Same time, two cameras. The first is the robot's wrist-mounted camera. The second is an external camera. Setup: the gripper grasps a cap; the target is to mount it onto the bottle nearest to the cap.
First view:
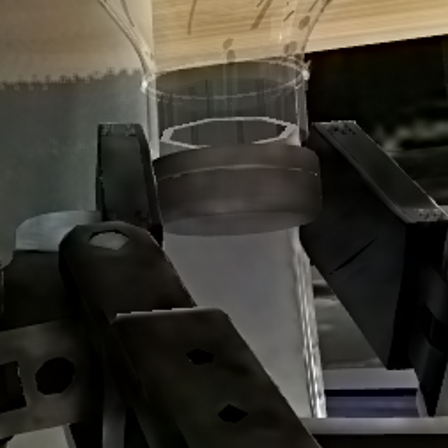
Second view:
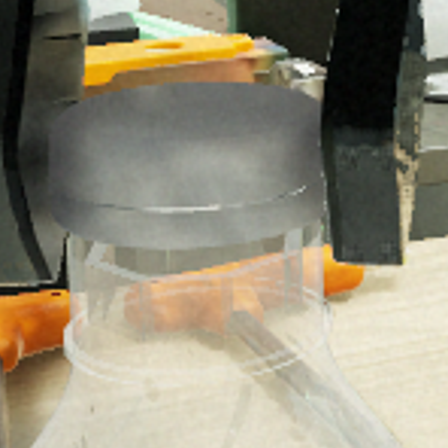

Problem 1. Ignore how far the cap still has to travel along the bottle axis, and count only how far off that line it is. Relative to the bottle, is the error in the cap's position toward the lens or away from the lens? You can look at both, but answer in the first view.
Away from the lens

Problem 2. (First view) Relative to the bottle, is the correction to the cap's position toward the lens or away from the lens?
Toward the lens
